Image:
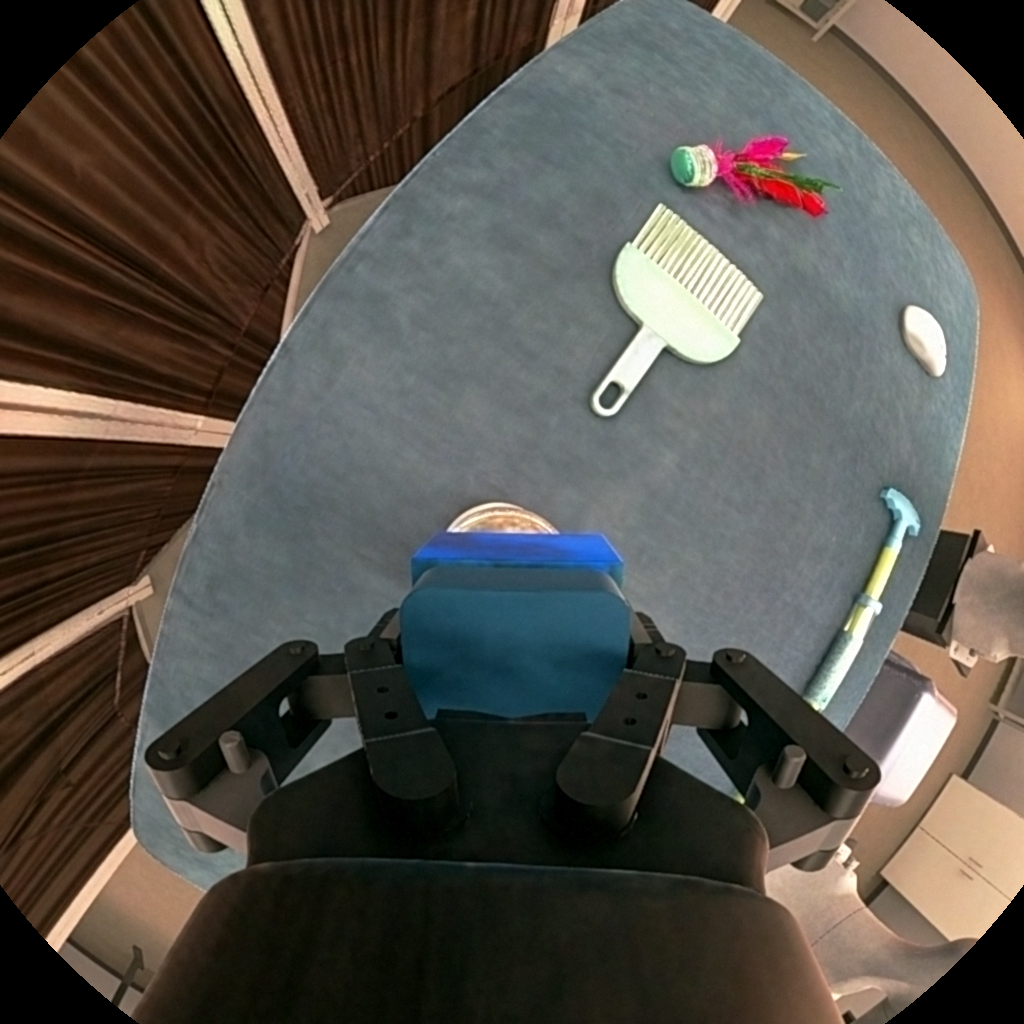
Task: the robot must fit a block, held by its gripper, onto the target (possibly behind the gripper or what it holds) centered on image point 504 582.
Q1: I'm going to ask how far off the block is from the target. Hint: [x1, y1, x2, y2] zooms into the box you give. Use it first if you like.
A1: [280, 380, 680, 780]
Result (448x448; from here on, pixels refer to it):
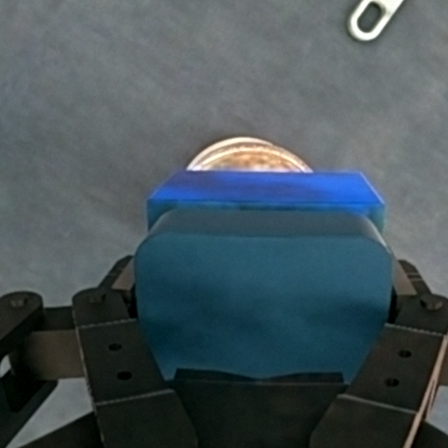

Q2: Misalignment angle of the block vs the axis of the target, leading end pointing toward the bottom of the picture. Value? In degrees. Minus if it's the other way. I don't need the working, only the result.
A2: -4

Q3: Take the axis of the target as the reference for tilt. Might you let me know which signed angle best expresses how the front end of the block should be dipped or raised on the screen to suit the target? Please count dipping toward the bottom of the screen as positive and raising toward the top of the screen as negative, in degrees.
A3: +4°

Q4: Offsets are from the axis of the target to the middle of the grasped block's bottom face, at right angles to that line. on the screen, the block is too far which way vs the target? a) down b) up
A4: b

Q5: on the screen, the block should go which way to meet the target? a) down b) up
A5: a

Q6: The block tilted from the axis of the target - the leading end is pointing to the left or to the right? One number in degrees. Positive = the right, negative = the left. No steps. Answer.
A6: +8

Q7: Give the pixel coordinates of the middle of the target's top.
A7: [251, 226]

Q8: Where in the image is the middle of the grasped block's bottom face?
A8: [267, 259]

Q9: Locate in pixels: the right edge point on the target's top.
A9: [332, 223]

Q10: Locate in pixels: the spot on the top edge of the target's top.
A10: [250, 143]

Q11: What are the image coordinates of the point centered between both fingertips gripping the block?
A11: [265, 274]

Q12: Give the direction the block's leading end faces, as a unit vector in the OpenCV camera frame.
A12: [0.04, -0.16, 0.99]

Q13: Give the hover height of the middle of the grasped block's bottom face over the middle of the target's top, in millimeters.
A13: 77 mm

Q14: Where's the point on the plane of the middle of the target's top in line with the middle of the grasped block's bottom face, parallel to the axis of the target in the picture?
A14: [248, 210]

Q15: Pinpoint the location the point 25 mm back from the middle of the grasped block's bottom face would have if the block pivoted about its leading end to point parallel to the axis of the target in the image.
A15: [277, 286]

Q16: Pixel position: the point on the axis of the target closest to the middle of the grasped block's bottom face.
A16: [270, 282]
